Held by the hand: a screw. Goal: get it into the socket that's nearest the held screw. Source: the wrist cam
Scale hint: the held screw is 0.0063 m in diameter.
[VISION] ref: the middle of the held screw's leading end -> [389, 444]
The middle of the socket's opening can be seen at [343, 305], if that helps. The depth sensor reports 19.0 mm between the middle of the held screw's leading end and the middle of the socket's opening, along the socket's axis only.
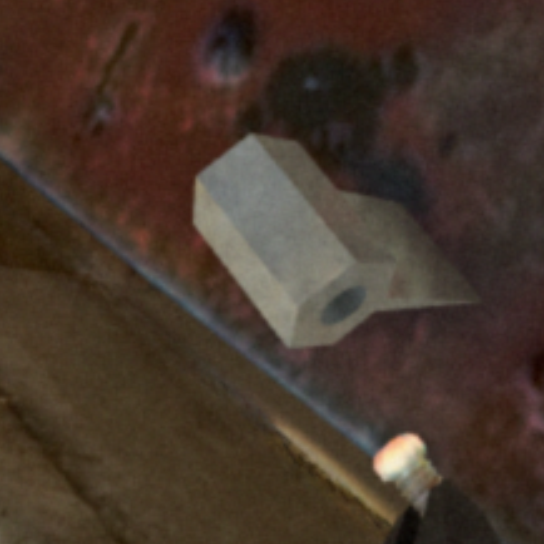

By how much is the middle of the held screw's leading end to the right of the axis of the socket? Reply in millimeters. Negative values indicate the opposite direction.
-6.0
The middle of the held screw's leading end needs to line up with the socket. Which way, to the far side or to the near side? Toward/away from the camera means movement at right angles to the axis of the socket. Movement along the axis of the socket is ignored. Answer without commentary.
Far side
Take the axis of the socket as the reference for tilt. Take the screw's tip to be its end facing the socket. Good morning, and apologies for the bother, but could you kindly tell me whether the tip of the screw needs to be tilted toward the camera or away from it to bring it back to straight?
Away
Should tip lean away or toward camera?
away
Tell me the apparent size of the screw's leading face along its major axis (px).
54
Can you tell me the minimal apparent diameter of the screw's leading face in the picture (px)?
9
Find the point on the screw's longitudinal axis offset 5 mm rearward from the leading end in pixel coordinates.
[415, 477]
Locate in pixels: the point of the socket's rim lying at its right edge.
[365, 288]
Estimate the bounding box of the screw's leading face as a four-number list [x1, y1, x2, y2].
[368, 427, 411, 461]
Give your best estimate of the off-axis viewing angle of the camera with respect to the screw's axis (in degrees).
80
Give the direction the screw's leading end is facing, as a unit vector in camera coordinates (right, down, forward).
[-0.62, -0.77, 0.17]
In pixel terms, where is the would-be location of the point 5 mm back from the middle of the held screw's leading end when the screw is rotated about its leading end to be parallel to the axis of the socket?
[414, 477]
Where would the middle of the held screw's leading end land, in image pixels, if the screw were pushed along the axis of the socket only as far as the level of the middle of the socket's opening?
[299, 327]
